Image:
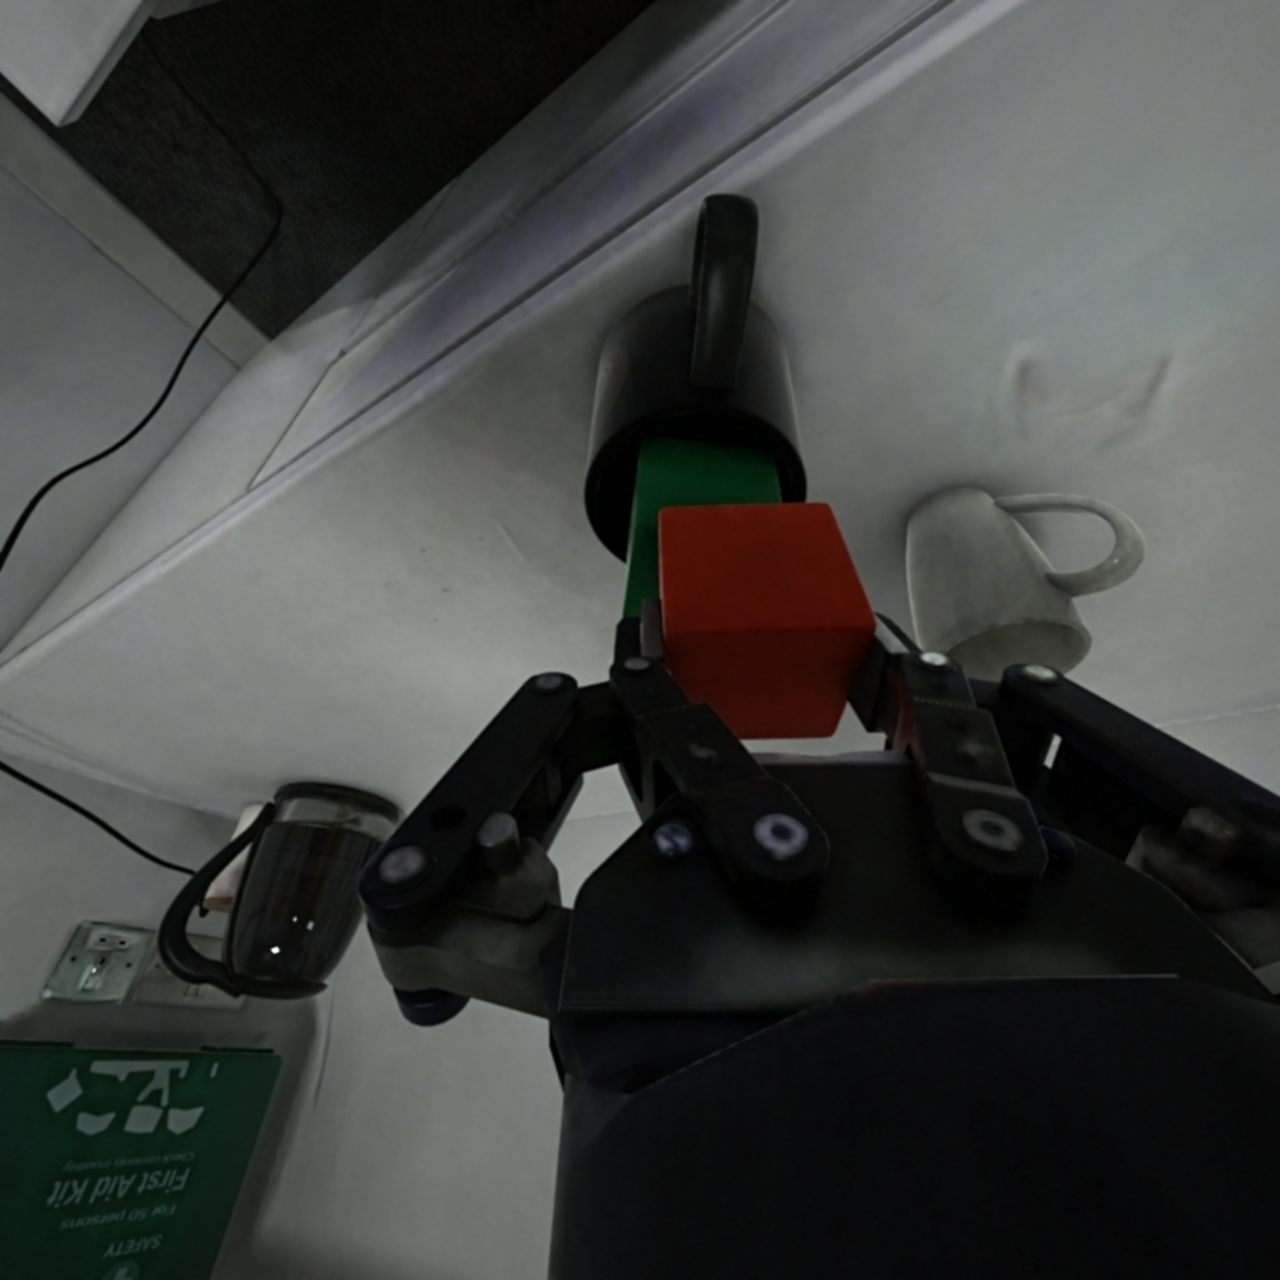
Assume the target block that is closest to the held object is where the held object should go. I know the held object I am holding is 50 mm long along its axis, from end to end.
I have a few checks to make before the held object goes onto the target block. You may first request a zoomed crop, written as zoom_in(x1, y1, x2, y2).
zoom_in(520, 340, 1000, 820)
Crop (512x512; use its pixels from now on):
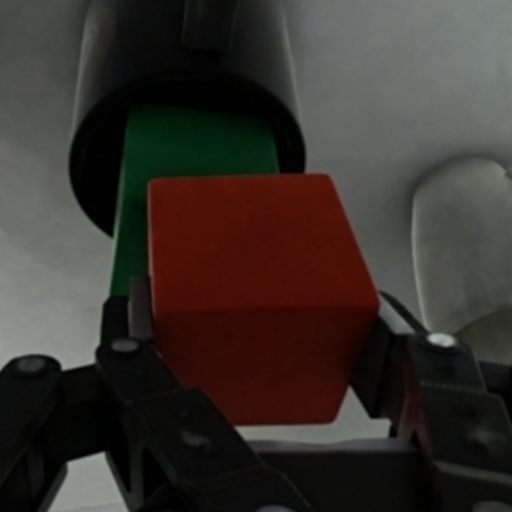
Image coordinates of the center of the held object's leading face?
(230, 242)
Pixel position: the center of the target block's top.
(189, 264)
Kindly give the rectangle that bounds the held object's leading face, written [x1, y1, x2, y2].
[147, 170, 330, 300]
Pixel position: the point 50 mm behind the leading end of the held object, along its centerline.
(255, 375)
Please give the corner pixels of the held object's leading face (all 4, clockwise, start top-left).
(147, 177), (330, 170), (299, 296), (149, 300)
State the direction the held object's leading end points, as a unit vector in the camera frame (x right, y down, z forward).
[0.00, -0.74, 0.67]
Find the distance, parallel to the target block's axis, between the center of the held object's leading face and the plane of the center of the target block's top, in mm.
4.3 mm
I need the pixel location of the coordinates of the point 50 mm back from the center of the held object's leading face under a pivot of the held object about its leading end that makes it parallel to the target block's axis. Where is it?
(241, 387)
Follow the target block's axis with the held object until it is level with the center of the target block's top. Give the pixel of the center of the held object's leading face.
(230, 232)
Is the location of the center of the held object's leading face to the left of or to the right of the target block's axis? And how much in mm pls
Right, 13.2 mm
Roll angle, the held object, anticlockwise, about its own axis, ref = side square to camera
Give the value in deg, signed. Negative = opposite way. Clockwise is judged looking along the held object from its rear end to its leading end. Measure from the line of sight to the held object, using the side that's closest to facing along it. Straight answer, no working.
-13
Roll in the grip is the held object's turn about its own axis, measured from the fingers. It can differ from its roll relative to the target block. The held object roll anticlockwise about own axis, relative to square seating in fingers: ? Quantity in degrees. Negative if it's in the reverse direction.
1
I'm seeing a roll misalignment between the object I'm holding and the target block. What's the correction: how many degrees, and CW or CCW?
9° CW
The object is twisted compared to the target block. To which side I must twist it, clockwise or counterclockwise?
Clockwise
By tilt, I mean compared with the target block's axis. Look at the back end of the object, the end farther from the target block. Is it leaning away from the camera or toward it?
Toward it
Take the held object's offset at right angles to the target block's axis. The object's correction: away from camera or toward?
Away from the camera.
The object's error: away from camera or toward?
Toward the camera.
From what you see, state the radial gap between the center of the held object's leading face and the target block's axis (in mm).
19.4 mm
